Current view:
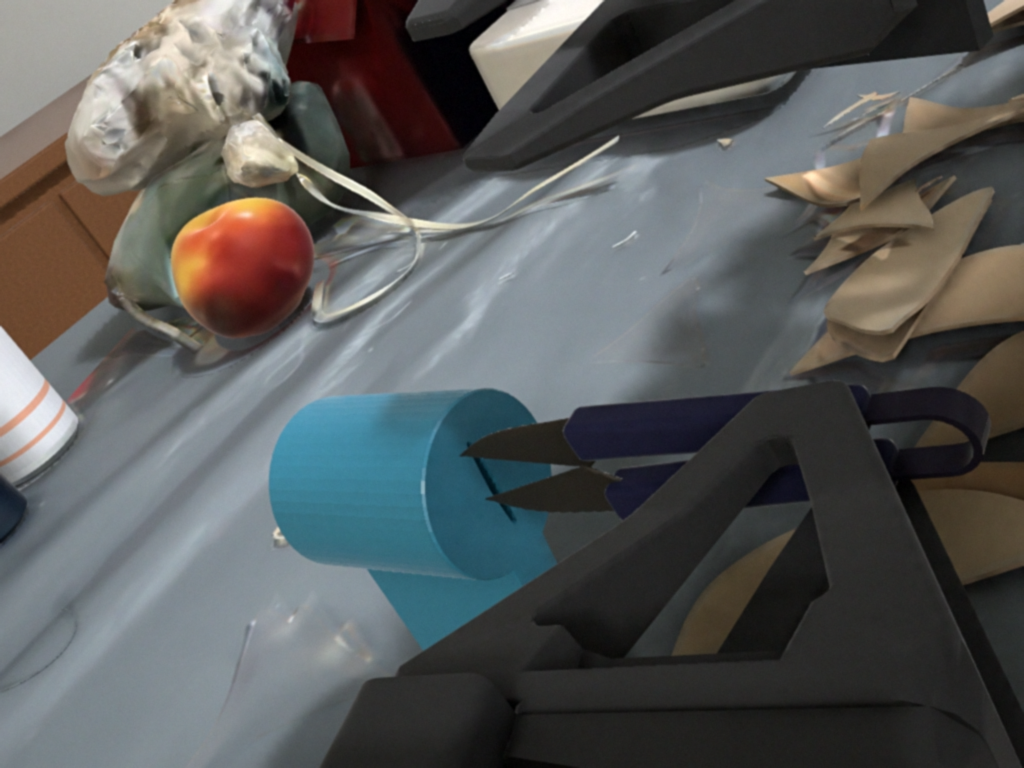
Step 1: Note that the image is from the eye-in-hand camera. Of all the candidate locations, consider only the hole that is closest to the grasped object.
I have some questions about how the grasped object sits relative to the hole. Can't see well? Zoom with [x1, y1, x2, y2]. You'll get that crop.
[270, 240, 770, 740]
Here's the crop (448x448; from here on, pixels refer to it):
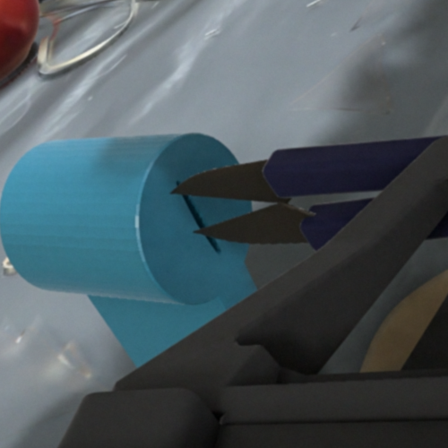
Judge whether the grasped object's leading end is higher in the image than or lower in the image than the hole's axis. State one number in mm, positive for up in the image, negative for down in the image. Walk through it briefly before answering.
Leading end at [180, 212], hole at [199, 218]
Gap along the axis ≈ 2.3 mm
Pushed straight in, it lands at [173, 212]
Its miss has a component of 5.3 px up in the image
Scale that way ≈ 4.36 px/mm
Offset = 5.3 / 4.36 = 1.2 mm
=> 1.2
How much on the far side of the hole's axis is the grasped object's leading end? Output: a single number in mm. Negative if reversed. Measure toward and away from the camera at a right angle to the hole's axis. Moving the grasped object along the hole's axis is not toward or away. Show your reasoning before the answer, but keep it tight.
Leading end at [180, 212], hole at [199, 218]
Gap along the axis ≈ 2.3 mm
Pushed straight in, it lands at [173, 212]
Its miss has a component of 25.9 px closer to the camera
Scale that way ≈ 2.96 px/mm
Offset = 25.9 / 2.96 = 8.8 mm
=> -8.8
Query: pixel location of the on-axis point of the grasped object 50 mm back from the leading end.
[365, 195]
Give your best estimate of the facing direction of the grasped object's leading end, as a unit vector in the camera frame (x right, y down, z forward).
[-0.74, 0.12, 0.67]
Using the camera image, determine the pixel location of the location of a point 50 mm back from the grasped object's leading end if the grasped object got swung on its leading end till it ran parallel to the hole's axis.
[369, 216]
